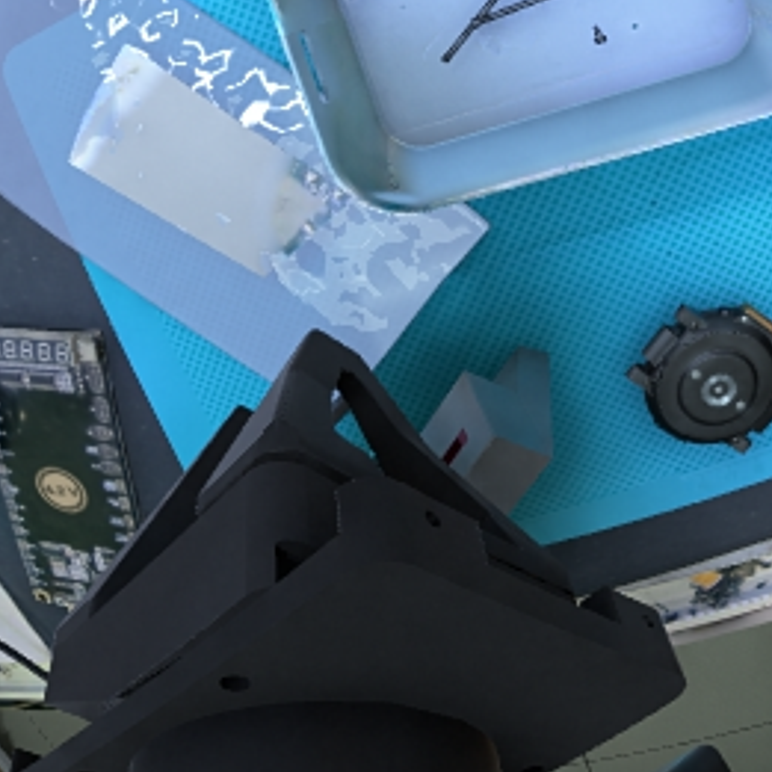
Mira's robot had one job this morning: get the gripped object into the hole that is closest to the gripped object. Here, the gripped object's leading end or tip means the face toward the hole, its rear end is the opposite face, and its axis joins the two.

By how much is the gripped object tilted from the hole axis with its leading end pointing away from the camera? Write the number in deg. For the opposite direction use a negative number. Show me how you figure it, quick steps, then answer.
If it were straight, the gripped object would be seen about 68° from end-on
It's seen about 69° from end-on
Its rear end leans 69 - 68 = 1° away from the camera, so its leading end points toward the camera
Final answer: -1
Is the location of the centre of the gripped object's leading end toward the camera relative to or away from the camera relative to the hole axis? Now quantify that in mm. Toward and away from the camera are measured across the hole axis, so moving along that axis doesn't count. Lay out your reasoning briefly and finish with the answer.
Leading end at (351, 432), hole at (432, 479)
Gap along the axis ≈ 33.3 mm
Pushed straight in, it lands at (464, 475)
Its miss has a component of 28.6 px toward the camera
Scale that way ≈ 1.83 px/mm
Offset = 28.6 / 1.83 = 15.6 mm
Final answer: Toward, 15.6 mm
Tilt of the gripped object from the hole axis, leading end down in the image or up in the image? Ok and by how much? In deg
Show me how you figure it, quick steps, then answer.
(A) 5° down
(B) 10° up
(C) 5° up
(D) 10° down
Leading end at (351, 432)
10 mm back along its center line: (318, 411)
If it were straight, that would be at (315, 418)
The difference has a component of 7.6 px up in the image
At about 4.21 px/mm, that's 7.6 / 4.21 = 1.8 mm
Its rear end leans asin(1.8 / 10) = 10° that way, so its leading end points down in the image
Final answer: D
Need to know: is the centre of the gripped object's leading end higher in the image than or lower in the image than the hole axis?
Higher
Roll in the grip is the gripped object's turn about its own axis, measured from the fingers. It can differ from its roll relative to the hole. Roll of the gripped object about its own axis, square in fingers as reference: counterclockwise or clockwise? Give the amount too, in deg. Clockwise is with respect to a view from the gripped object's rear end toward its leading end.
Counterclockwise, 5°
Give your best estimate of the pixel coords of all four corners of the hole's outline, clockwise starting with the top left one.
(457, 436), (462, 446), (408, 519), (405, 508)
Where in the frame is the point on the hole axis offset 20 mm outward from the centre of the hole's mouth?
(369, 455)
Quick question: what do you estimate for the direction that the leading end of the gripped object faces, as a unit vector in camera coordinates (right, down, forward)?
[0.79, 0.57, 0.20]
